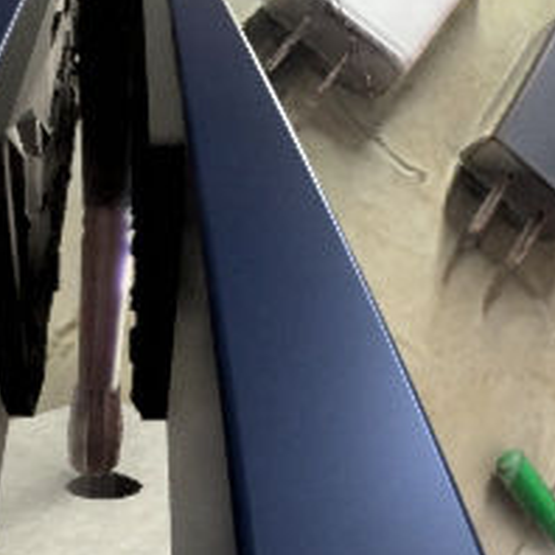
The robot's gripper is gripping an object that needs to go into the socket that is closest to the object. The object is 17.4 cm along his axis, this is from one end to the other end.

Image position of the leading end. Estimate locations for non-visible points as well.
(93, 472)
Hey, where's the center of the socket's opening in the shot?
(103, 485)
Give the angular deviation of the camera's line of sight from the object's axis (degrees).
49.3
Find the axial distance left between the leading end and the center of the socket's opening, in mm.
1.0
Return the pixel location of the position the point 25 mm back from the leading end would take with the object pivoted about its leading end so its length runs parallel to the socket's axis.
(94, 332)
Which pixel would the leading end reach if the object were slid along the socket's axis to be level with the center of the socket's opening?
(93, 477)
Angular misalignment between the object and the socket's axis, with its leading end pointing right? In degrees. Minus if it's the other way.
-0.2
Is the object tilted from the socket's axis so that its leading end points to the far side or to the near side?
far side
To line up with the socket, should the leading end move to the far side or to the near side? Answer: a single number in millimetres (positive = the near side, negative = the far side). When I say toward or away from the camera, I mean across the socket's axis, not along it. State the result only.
2.1
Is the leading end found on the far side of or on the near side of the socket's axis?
far side
